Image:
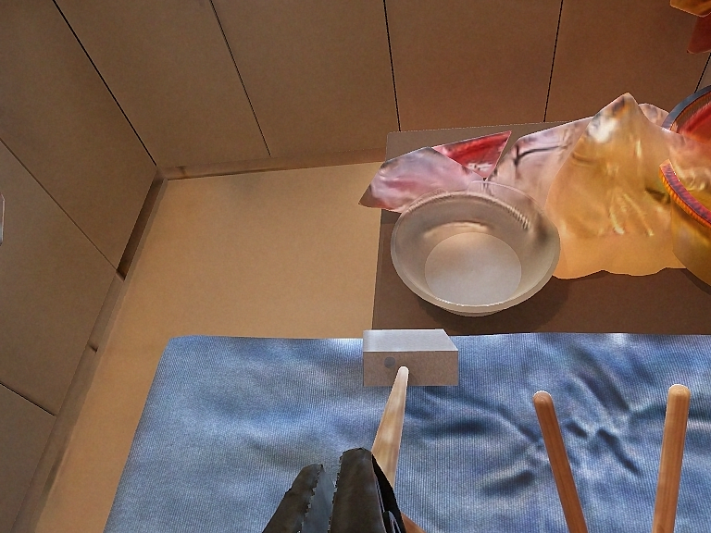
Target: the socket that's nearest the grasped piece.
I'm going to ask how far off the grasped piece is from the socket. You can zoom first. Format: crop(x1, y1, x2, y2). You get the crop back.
crop(350, 310, 450, 410)
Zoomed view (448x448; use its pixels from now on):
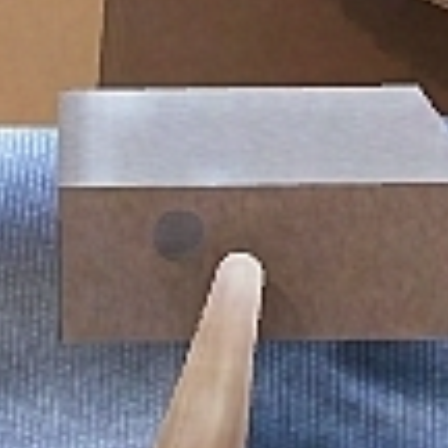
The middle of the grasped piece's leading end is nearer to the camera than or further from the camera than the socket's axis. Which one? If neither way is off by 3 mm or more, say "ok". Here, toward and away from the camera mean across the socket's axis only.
Further
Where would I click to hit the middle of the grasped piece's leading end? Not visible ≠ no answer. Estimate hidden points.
[240, 274]
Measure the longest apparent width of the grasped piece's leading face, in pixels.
47
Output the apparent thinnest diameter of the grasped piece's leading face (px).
45
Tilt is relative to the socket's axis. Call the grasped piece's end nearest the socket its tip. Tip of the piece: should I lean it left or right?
Left.
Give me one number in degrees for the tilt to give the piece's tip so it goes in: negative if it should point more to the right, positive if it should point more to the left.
+4°
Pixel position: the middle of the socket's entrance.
[179, 236]
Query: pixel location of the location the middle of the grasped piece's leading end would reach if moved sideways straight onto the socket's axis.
[181, 245]
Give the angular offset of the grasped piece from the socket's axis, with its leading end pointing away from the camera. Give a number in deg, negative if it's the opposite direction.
+8
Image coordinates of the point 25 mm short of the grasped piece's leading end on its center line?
[232, 308]
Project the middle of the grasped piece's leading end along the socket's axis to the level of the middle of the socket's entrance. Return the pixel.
[237, 265]
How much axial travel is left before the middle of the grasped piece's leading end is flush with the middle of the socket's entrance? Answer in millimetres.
Unclear when looking along the axis: about 0 to 20 mm. A look from the side would help.
